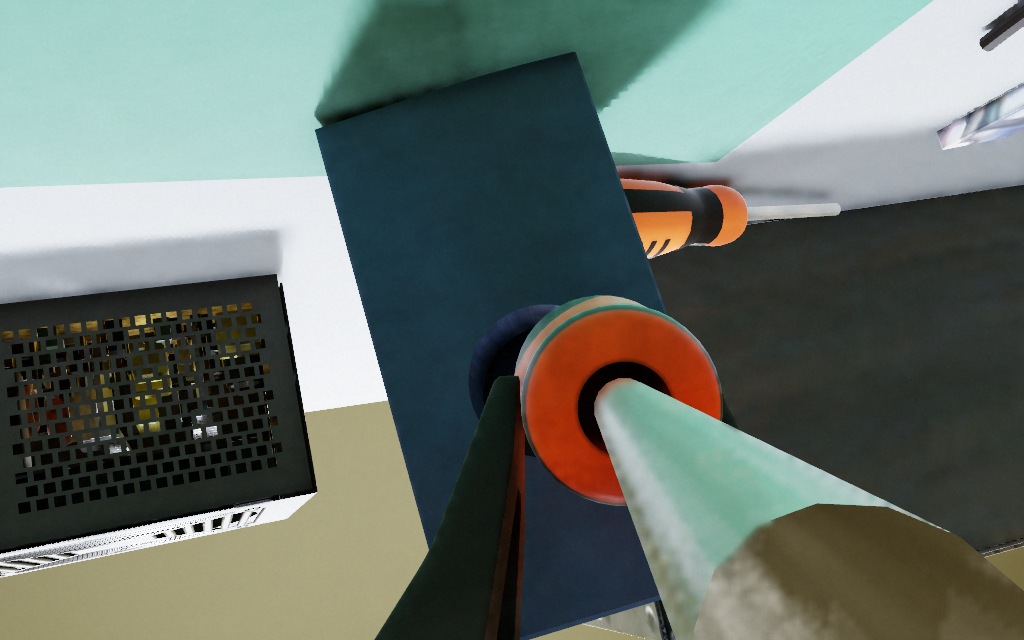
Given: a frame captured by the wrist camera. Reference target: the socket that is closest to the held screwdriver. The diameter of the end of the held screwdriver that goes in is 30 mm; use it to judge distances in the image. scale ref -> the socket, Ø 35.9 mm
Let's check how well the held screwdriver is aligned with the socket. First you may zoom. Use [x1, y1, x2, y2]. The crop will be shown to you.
[390, 90, 880, 580]
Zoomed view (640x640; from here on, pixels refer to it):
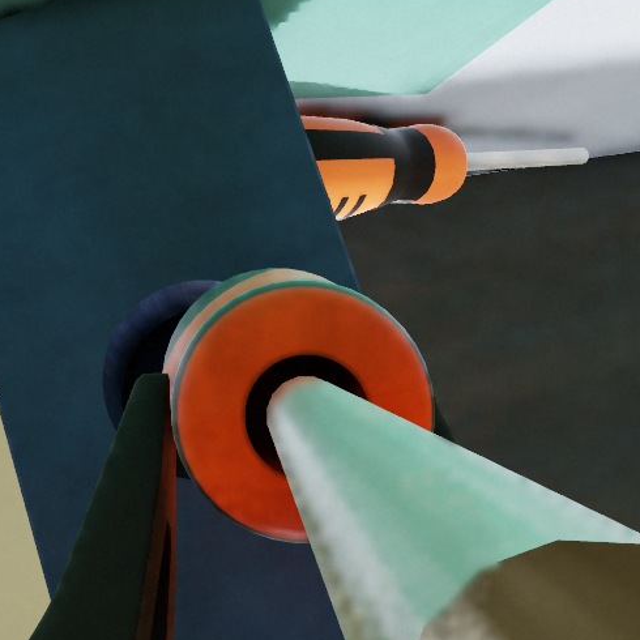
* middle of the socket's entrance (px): (202, 378)
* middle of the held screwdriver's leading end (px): (266, 370)
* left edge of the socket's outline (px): (102, 379)
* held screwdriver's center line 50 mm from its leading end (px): (275, 381)
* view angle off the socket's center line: 8°
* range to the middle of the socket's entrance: 20.7 cm
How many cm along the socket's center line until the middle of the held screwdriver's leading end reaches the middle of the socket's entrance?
Can't tell exactly when looking along the axis: roughly 0 to 0.7 cm. A side view would settle it.
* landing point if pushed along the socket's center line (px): (266, 372)
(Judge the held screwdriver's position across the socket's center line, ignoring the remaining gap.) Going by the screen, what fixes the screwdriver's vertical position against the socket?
Bring it lower
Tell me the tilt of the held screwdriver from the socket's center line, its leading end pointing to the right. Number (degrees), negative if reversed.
-1
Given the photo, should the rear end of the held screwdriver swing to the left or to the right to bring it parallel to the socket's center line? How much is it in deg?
left, 1°
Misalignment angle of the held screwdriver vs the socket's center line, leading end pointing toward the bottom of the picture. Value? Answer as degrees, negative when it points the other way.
-9
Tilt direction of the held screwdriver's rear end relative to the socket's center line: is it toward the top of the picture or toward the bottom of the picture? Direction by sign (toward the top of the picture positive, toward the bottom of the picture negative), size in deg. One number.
-9
